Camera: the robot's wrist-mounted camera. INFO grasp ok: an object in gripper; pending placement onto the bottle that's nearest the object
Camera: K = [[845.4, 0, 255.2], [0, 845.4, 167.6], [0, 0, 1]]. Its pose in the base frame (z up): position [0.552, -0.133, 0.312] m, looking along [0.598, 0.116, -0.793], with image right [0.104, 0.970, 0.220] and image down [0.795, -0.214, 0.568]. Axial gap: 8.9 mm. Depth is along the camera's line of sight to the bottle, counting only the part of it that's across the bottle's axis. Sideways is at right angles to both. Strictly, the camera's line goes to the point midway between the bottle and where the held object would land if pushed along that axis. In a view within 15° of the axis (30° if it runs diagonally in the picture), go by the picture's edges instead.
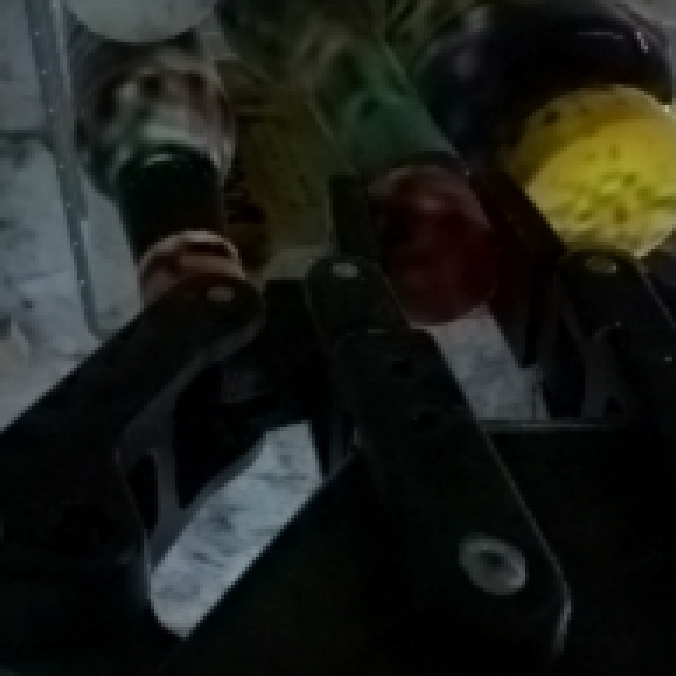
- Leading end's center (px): (415, 220)
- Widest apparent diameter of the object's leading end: 126 px
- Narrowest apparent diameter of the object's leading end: 107 px
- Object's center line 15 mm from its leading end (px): (429, 262)
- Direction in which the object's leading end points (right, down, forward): [-0.01, -0.45, 0.89]
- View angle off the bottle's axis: 44°
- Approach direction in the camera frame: [-0.22, -0.57, 0.79]
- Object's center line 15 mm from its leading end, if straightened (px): (445, 270)
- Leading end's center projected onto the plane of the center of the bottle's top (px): (399, 193)
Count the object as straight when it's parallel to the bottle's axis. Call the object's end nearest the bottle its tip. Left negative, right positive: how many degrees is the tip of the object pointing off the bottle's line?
6°
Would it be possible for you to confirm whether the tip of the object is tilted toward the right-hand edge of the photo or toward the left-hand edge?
It is tilted toward the right-hand edge.
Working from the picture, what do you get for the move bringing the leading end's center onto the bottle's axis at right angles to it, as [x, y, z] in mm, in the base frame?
[1.2, 4.9, 0.0]
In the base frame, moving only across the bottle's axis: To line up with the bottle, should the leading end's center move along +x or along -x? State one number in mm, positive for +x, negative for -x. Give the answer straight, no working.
1.2
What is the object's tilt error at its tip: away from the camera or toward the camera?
The tip is off by 14° away from the camera.
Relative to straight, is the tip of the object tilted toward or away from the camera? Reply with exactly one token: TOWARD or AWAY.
AWAY
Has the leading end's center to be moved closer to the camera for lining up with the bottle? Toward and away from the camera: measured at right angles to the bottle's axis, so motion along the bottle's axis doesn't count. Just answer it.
No
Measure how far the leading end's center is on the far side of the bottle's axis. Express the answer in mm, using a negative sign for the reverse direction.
-3.1
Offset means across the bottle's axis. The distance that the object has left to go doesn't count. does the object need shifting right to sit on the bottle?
yes
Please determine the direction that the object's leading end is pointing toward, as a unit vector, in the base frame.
[0.17, 0.19, -0.97]
